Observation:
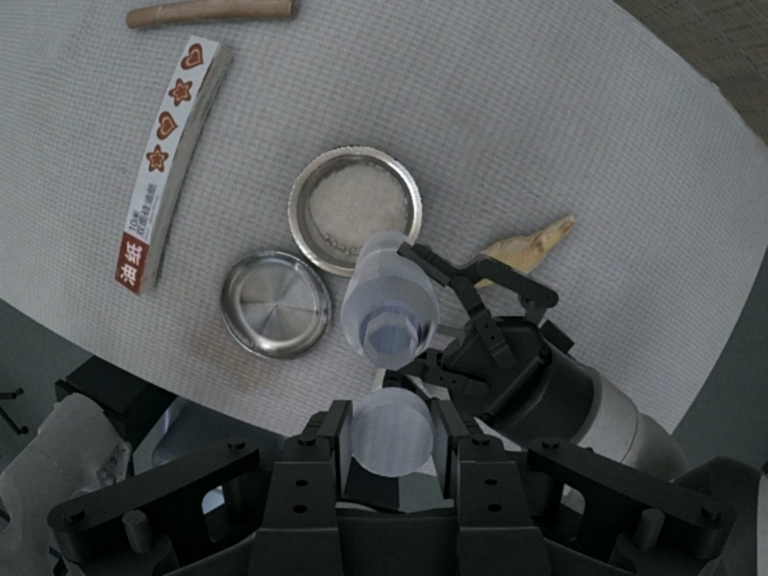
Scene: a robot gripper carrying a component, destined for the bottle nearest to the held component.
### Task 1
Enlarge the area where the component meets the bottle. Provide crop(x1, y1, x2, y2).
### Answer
crop(300, 260, 550, 510)
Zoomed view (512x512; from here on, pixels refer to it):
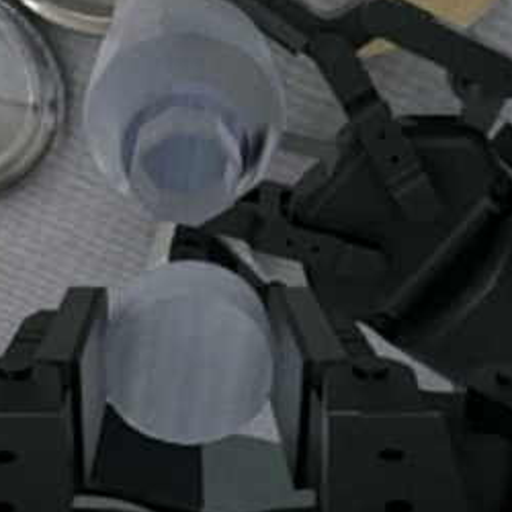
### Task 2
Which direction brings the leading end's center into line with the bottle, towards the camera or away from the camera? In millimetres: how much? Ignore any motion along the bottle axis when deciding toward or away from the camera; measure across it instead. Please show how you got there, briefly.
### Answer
Leading end at (188, 336), bottle at (186, 178)
Gap along the axis ≈ 38.1 mm
Pushed straight on, it lands at (185, 236)
Its miss has a component of 57.1 px away from the camera
Scale that way ≈ 3.74 px/mm
Offset = 57.1 / 3.74 = 15.3 mm
Final answer: towards, 15.3 mm
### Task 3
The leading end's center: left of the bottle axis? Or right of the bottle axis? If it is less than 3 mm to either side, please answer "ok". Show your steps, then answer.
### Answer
Leading end at (188, 336), bottle at (186, 178)
Gap along the axis ≈ 38.1 mm
Pushed straight on, it lands at (185, 236)
Its miss has a component of 1.7 px left
Scale that way ≈ 4.32 px/mm
Offset = 1.7 / 4.32 = 0.4 mm
Final answer: ok
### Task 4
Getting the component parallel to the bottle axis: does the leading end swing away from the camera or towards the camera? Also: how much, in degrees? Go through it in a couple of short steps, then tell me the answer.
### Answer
If it were straight, the component would be seen about 39° from end-on
It's seen about 22° from end-on
Its back end leans 39 - 22 = 17° towards the camera, so its leading end points away from the camera
Final answer: towards, 17 degrees
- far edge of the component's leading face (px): (190, 407)
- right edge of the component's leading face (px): (269, 333)
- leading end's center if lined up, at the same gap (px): (188, 272)
